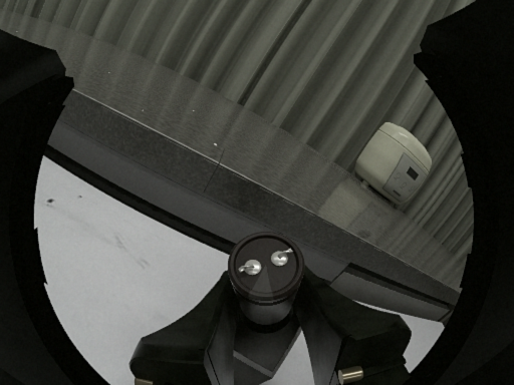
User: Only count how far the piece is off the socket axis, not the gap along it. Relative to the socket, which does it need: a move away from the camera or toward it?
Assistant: toward
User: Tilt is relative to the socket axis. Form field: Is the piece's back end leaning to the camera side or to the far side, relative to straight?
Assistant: The back end leans 9° to the camera side.
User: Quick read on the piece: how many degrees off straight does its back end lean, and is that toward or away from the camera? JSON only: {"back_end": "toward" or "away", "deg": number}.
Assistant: {"back_end": "toward", "deg": 9}
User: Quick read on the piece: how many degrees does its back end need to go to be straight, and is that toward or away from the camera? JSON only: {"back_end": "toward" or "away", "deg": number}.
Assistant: {"back_end": "away", "deg": 9}
